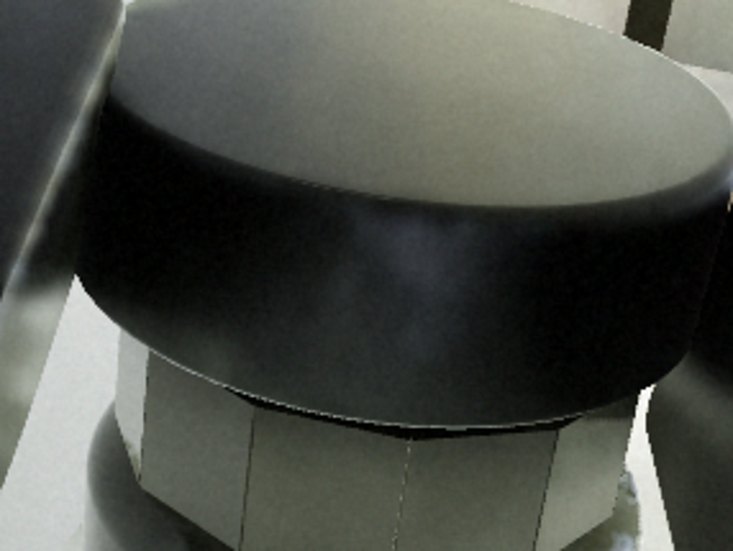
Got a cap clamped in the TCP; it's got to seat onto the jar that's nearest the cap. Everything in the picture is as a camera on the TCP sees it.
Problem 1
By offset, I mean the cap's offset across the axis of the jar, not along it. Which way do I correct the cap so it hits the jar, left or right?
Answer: right
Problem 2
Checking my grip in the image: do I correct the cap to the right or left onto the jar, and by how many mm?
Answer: Right, 0.7 mm
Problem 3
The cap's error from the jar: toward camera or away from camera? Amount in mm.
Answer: Toward camera, 2.1 mm.
